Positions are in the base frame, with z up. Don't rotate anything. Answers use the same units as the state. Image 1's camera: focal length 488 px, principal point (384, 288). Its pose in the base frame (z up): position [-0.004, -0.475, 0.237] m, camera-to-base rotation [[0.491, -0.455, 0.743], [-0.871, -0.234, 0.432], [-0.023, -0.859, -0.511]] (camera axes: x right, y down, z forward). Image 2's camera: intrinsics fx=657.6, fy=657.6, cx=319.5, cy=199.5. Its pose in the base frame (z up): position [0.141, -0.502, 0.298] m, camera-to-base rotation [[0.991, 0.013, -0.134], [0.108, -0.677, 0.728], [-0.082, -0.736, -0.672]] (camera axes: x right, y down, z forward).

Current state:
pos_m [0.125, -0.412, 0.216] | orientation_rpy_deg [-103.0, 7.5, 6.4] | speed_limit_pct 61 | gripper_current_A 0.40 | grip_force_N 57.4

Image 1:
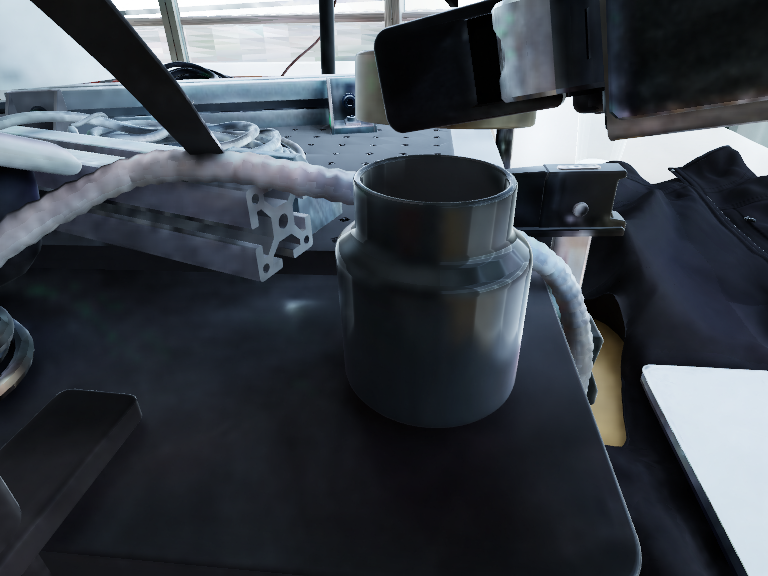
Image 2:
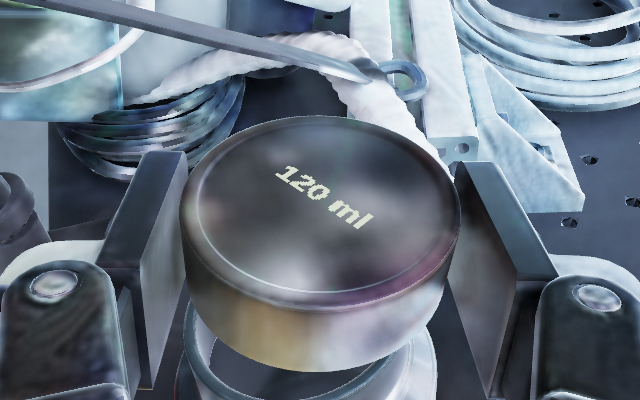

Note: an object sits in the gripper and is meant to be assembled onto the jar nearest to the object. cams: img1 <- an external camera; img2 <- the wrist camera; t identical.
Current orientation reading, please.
[-103.0, 7.5, 6.4]
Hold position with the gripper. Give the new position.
[0.125, -0.412, 0.216]
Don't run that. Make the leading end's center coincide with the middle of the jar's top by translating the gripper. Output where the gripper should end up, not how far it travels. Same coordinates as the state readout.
[0.119, -0.412, 0.203]
